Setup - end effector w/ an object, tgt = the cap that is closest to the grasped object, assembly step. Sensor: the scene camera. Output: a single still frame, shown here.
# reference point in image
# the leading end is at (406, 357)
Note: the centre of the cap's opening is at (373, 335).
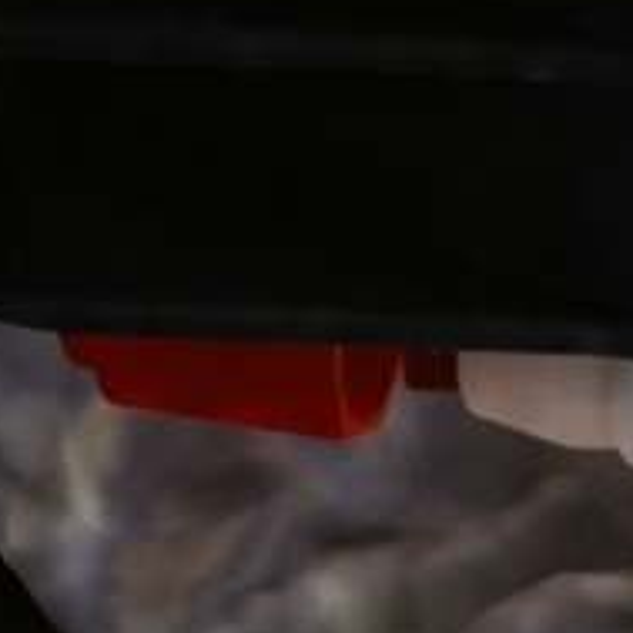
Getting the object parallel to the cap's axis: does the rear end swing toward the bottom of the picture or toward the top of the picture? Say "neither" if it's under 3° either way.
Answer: Down
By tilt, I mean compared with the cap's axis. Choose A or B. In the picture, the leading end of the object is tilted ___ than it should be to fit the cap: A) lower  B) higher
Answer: A
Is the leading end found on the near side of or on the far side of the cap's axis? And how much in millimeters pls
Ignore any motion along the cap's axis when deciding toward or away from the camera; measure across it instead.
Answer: Far side, 0.8 mm
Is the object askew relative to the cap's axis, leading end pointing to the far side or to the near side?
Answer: Far side
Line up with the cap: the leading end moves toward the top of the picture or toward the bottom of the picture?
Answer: Up
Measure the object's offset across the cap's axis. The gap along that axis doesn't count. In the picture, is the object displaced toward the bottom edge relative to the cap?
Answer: Yes
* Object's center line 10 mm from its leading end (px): (525, 356)
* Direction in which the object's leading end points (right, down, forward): [-0.86, -0.09, 0.49]
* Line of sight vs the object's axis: 67°
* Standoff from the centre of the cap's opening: 2.8 mm
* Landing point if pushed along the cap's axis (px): (374, 353)
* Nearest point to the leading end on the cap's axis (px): (406, 338)
